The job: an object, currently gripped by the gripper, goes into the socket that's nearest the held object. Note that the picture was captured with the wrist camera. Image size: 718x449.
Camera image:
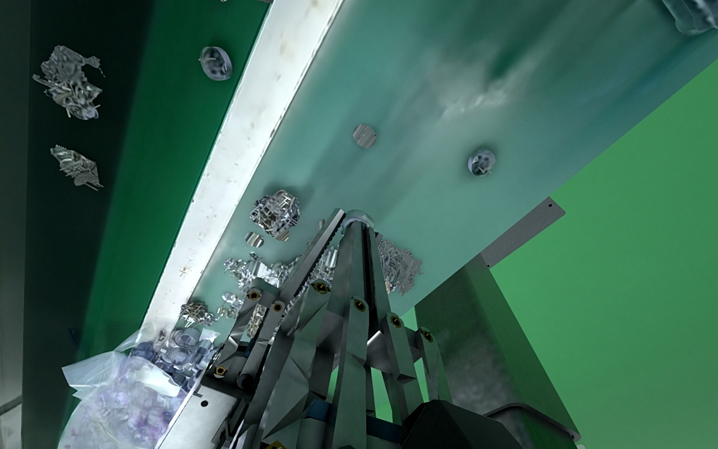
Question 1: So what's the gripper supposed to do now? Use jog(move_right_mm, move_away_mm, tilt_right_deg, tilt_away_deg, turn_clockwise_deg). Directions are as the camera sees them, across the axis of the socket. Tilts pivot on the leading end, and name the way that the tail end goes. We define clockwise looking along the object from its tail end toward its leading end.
jog(-2.1, 0.1, -4, 2, 0)
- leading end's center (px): (359, 232)
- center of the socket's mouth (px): (357, 231)
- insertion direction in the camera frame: [0.05, -0.52, 0.86]
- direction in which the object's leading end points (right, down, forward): [-0.02, -0.50, 0.87]
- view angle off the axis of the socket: 33°
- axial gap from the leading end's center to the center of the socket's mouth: 2 mm
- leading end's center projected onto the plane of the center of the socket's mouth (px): (359, 231)
